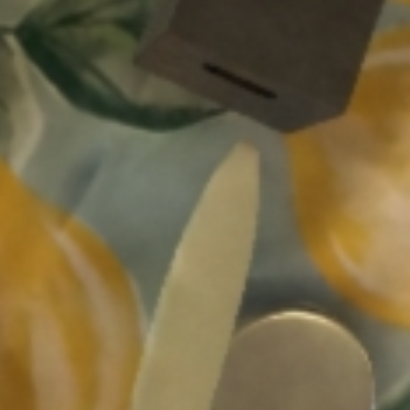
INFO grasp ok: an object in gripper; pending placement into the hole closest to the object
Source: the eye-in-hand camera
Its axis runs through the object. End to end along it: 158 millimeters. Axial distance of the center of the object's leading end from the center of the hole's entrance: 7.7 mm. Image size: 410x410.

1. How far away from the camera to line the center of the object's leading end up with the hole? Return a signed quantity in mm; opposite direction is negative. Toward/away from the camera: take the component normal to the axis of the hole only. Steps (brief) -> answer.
Leading end at x=248, y=140, hole at x=239, y=81
Gap along the axis ≈ 7.7 mm
Pushed straight in, it lands at x=263, y=97
Its miss has a component of 6.7 px farther from the camera
Scale that way ≈ 1.85 px/mm
Offset = 6.7 / 1.85 = 3.6 mm
=> -3.6
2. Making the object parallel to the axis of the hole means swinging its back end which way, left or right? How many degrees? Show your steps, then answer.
Leading end at x=248, y=140
30 mm back along its center line: x=195, y=315
If it were straight, that would be at x=184, y=316
The difference has a component of 9.7 px right
At about 6.49 px/mm, that's 9.7 / 6.49 = 1.5 mm
Its back end leans asin(1.5 / 30) = 3° that way, so its leading end points left
=> Left, 3°
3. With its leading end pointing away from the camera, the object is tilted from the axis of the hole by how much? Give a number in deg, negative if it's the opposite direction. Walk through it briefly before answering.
If it were straight, the object would be seen about 76° from end-on
It's seen about 67° from end-on
Its back end leans 76 - 67 = 9° closer to the camera, so its leading end points farther from the camera
=> 9
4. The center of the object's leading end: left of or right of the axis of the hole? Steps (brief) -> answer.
Leading end at x=248, y=140, hole at x=239, y=81
Gap along the axis ≈ 7.7 mm
Pushed straight in, it lands at x=263, y=97
Its miss has a component of 28.2 px right
Scale that way ≈ 6.2 px/mm
Offset = 28.2 / 6.2 = 4.5 mm
=> Right
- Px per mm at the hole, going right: 6.3
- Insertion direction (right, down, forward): [0.34, -0.93, 0.16]
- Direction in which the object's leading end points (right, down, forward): [0.28, -0.91, 0.31]
